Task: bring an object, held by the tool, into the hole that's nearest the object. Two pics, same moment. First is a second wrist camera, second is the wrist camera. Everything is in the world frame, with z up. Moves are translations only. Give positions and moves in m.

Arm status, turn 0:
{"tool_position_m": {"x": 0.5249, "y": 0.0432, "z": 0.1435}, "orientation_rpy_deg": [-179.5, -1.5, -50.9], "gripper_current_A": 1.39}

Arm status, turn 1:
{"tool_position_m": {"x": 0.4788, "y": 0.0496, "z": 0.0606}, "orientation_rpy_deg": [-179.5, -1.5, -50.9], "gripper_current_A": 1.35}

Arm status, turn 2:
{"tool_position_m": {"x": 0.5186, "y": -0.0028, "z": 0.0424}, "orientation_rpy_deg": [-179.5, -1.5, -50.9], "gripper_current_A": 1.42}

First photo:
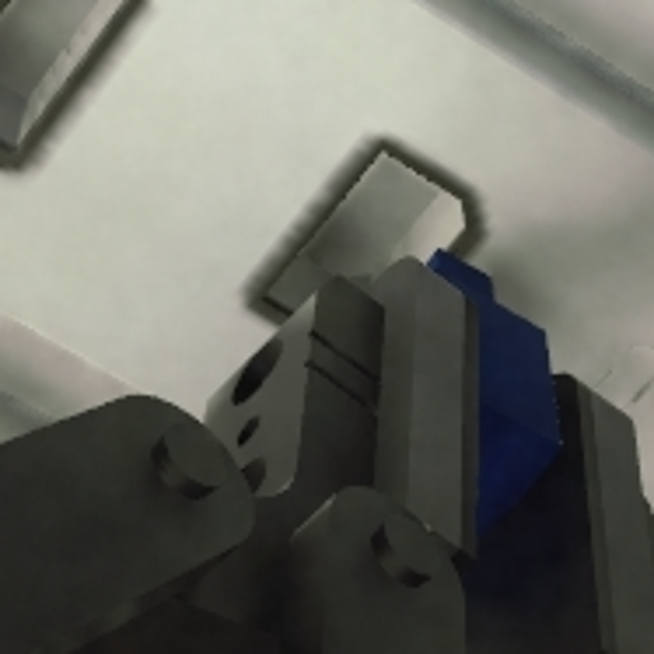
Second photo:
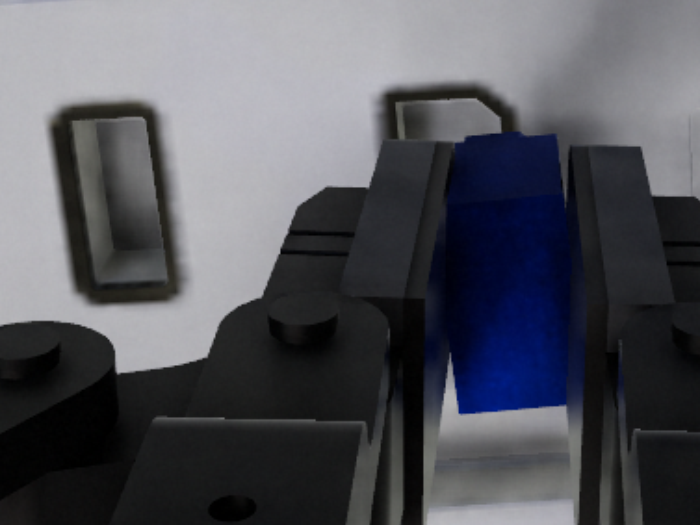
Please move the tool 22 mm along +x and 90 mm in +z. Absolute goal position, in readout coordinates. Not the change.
{"x": 0.5406, "y": -0.0028, "z": 0.1324}

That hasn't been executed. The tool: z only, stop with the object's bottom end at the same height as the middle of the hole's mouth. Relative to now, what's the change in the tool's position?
{"x": 0.0000, "y": 0.0000, "z": -0.0066}
